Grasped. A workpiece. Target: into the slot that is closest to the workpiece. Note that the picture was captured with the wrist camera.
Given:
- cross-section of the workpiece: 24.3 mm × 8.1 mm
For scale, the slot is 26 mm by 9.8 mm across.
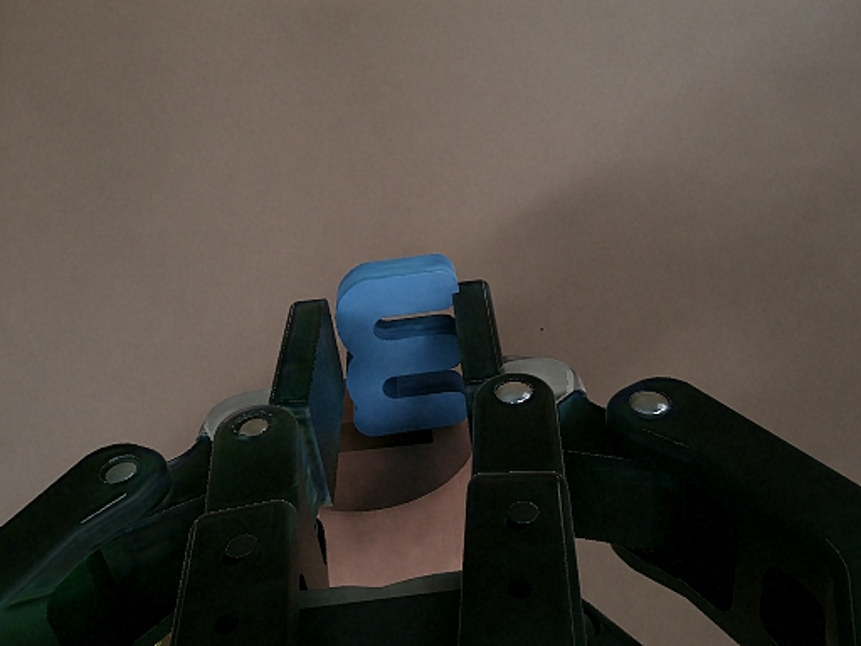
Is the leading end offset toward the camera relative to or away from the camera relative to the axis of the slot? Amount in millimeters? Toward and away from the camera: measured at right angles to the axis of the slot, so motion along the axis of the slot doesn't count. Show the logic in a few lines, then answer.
Leading end at (412, 420), slot at (370, 434)
Gap along the axis ≈ 0.7 mm
Pushed straight in, it lands at (412, 423)
Its miss has a component of 4.4 px away from the camera
Scale that way ≈ 2.92 px/mm
Offset = 4.4 / 2.92 = 1.5 mm
=> Away, 1.5 mm
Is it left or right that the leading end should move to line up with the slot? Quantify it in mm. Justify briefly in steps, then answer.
Leading end at (412, 420), slot at (370, 434)
Gap along the axis ≈ 0.7 mm
Pushed straight in, it lands at (412, 423)
Its miss has a component of 42.9 px right
Scale that way ≈ 4.72 px/mm
Offset = 42.9 / 4.72 = 9.1 mm
=> Left, 9.1 mm
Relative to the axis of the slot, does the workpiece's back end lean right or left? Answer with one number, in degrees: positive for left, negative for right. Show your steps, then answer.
Leading end at (412, 420)
30 mm back along its center line: (396, 297)
If it were straight, that would be at (396, 297)
The difference has a component of 0.3 px right
At about 5.17 px/mm, that's 0.3 / 5.17 = 0.1 mm
Its back end leans asin(0.1 / 30) = 0° that way
=> 0
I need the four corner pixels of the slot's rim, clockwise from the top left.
(311, 426), (430, 413), (433, 442), (307, 455)
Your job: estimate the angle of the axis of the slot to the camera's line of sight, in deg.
52 deg
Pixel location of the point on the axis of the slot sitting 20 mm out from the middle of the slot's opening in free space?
(357, 355)
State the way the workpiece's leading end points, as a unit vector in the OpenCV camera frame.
[0.09, 0.86, 0.51]
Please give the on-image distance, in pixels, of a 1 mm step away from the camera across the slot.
3.0
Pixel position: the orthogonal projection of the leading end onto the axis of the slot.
(370, 431)
